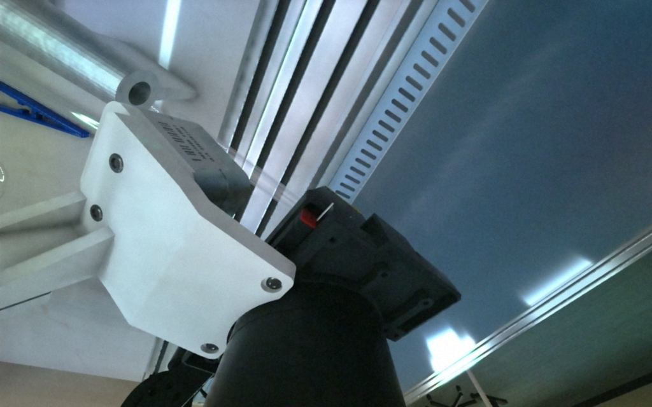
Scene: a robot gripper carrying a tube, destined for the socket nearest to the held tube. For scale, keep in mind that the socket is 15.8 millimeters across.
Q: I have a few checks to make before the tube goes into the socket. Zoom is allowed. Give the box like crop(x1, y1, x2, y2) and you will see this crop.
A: crop(100, 70, 200, 170)
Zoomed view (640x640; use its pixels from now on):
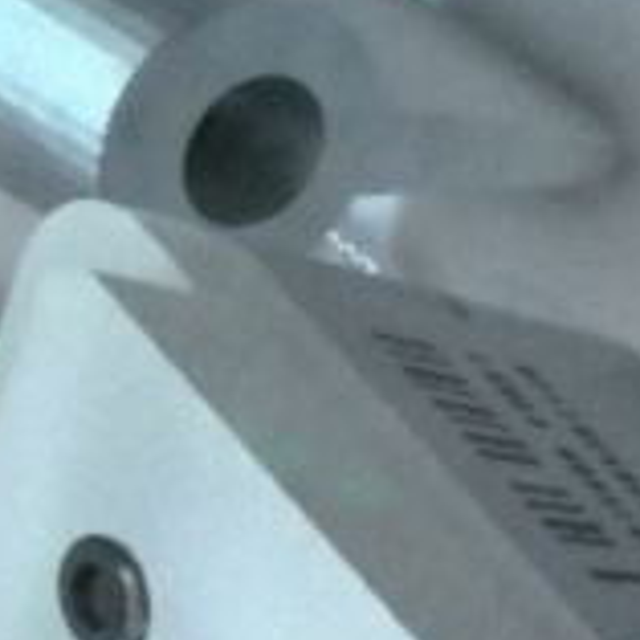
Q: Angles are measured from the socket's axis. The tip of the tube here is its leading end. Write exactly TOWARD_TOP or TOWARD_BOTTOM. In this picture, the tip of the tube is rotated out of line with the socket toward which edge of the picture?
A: TOWARD_TOP
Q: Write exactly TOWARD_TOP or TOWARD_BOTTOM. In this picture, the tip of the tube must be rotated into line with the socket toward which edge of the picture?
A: TOWARD_BOTTOM
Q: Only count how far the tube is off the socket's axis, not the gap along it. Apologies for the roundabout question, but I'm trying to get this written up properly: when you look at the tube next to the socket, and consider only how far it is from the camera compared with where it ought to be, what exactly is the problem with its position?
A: It's too far from the camera
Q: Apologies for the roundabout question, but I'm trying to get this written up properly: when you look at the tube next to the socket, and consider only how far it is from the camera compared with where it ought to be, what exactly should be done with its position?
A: Move it closer to the camera
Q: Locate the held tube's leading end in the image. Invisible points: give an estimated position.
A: x=477, y=319
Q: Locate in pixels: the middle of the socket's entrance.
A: x=257, y=153
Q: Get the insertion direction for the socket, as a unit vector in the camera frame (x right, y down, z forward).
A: [-0.80, -0.52, -0.31]
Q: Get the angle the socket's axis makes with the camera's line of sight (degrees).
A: 60
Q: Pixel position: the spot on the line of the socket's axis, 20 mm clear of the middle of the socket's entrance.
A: x=477, y=292
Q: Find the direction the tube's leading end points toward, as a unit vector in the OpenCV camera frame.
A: [-0.76, -0.56, -0.31]
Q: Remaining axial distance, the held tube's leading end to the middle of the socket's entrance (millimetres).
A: 20.4 mm
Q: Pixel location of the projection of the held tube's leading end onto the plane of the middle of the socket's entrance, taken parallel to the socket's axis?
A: x=257, y=181
